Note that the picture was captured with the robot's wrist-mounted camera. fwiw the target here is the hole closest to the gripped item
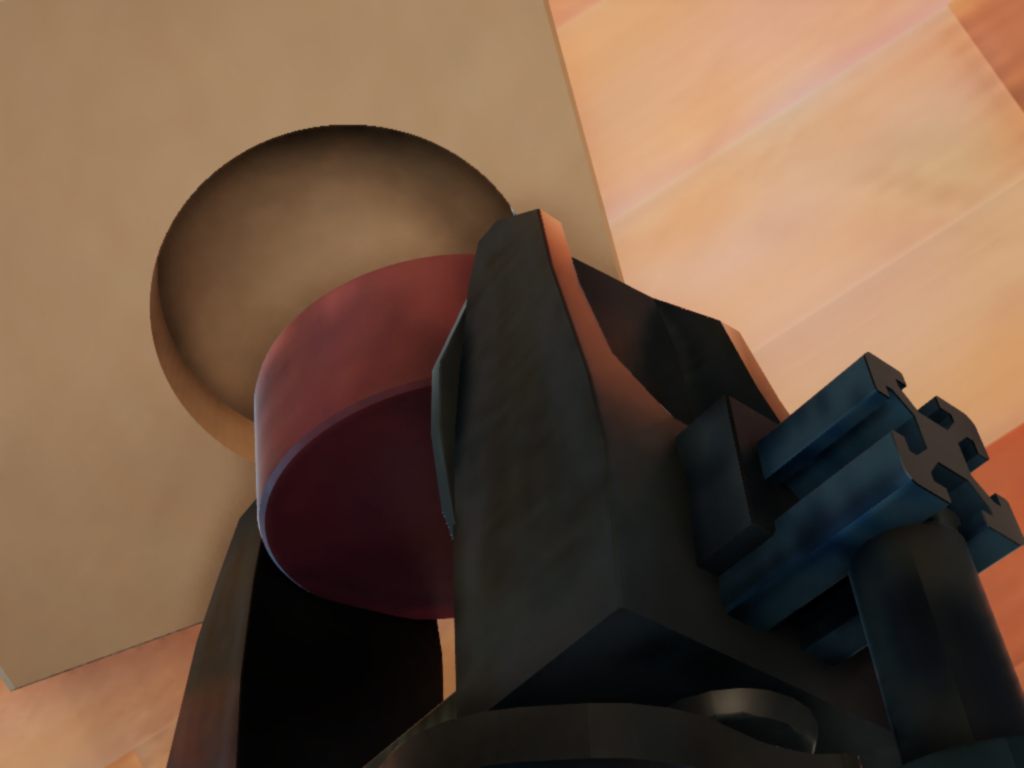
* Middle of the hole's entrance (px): (351, 316)
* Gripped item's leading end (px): (446, 390)
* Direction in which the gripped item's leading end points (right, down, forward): [-0.17, -0.74, 0.66]
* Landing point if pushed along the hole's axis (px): (437, 360)
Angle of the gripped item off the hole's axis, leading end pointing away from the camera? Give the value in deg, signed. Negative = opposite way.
-21
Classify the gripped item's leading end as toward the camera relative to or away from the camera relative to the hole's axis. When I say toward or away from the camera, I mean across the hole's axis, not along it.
Away
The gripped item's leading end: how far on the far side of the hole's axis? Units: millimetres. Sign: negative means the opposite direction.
7.6
